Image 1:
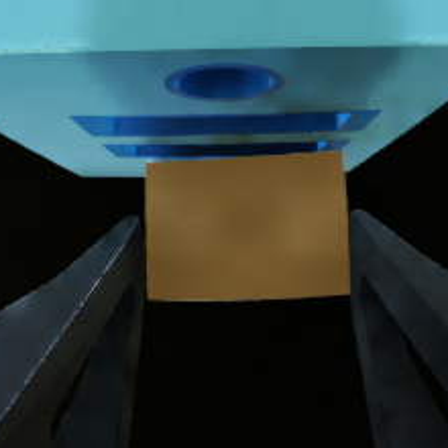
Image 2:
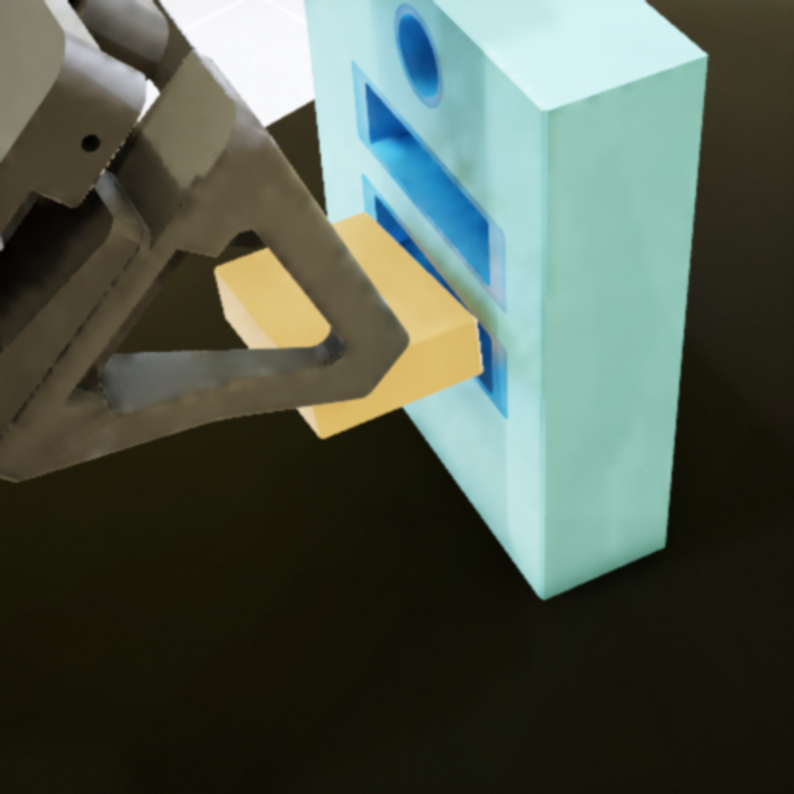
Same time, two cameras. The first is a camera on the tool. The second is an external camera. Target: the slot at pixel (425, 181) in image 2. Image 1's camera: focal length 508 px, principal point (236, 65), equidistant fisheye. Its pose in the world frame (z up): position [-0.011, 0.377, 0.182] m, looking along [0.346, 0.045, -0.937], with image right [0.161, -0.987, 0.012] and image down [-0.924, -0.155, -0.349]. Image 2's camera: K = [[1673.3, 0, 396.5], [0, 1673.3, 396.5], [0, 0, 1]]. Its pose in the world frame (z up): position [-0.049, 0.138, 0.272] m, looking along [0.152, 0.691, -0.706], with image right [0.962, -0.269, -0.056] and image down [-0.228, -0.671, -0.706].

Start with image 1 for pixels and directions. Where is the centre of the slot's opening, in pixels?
(225, 125)
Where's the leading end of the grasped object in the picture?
(244, 160)
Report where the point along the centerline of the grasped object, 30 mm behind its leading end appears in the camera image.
(249, 281)
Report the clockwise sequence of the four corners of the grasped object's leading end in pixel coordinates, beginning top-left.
(144, 161), (342, 149), (339, 157), (159, 168)
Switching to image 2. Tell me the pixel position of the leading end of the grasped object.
(422, 288)
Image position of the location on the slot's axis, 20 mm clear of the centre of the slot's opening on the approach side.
(329, 214)
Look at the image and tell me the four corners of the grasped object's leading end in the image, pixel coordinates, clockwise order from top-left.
(365, 209), (477, 318), (485, 374), (374, 261)
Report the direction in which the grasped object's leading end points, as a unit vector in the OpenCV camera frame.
[0.89, -0.36, 0.28]
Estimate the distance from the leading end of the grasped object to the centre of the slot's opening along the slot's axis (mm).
3.9 mm
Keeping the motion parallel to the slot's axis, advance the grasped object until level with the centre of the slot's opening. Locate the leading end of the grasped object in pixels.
(440, 281)
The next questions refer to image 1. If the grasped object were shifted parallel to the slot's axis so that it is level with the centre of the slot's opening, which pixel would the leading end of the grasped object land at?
(244, 145)
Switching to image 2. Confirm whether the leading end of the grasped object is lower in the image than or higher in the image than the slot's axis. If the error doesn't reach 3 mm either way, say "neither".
lower
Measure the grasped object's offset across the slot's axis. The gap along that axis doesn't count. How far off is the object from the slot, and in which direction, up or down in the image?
19.1 mm down
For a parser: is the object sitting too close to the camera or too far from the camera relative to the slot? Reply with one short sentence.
It is too far from the camera.
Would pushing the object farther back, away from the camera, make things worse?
Yes
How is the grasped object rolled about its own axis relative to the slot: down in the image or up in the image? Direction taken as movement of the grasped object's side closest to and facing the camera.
up
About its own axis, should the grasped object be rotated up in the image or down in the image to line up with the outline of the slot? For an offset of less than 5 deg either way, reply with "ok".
down
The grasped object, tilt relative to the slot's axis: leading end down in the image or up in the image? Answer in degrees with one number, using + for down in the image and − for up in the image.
-1
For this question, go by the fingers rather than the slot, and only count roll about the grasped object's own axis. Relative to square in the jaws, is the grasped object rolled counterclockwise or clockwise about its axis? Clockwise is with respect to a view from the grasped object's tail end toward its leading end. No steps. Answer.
counterclockwise
